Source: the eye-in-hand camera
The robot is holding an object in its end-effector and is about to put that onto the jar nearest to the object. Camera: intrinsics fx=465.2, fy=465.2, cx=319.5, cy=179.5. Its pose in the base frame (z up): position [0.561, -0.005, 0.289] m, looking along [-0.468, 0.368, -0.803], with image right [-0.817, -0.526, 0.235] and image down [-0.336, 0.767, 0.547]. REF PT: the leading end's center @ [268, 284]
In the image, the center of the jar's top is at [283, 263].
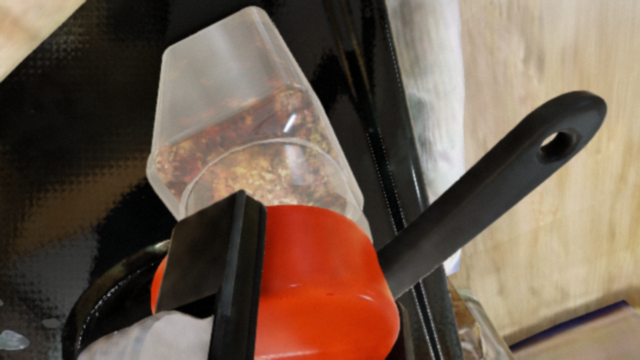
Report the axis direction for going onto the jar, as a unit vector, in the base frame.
[0.00, 0.00, -1.00]

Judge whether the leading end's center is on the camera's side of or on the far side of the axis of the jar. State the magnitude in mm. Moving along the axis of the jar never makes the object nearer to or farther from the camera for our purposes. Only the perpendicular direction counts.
0 mm

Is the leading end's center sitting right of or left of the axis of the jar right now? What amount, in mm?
left, 5 mm

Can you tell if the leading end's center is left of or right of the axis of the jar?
left

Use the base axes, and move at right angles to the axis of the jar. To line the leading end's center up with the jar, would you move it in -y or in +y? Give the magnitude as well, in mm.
-y, 3 mm

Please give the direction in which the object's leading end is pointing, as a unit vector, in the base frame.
[0.08, -0.10, -0.99]

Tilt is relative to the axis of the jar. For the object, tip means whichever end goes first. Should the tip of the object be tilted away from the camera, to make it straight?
Yes
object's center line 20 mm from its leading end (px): [283, 355]
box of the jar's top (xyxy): [185, 185, 372, 327]
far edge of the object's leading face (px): [282, 339]
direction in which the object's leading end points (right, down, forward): [-0.25, -0.64, 0.73]
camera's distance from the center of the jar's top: 12.8 cm
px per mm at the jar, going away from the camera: 2.7
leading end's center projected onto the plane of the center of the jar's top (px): [265, 268]
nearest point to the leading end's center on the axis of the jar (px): [287, 279]
